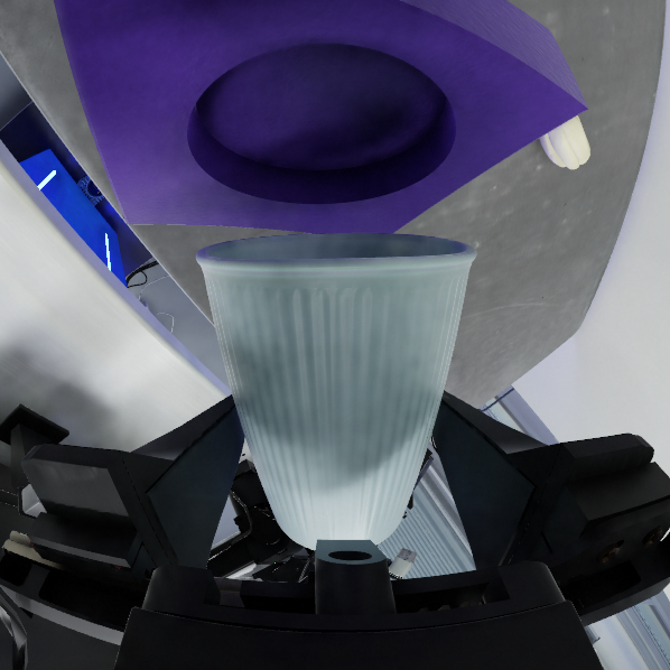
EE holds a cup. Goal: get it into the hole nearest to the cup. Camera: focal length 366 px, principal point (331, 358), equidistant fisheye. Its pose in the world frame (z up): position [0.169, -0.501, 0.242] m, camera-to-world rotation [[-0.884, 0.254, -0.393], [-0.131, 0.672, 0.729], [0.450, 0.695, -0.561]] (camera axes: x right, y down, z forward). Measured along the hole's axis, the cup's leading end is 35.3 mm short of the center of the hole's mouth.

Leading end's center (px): (334, 239)
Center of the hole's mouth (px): (320, 145)
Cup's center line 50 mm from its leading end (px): (336, 388)
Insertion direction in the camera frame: [-0.02, -1.00, 0.05]
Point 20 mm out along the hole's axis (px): (321, 195)
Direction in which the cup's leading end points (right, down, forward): [-0.02, -0.92, -0.39]
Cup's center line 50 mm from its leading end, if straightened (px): (337, 408)
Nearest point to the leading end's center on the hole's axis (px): (321, 240)
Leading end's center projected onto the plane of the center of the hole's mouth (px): (331, 145)
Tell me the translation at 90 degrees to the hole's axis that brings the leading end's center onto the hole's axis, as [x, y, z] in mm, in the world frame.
[3.3, 0.6, -1.7]
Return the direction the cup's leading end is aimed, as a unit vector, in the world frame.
[-0.06, -0.90, -0.43]
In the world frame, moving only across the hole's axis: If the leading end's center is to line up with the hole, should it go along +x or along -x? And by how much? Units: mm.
+x, 3.3 mm
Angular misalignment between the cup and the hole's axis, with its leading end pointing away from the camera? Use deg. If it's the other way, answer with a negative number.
-26
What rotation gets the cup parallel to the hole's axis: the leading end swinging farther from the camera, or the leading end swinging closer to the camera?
Farther
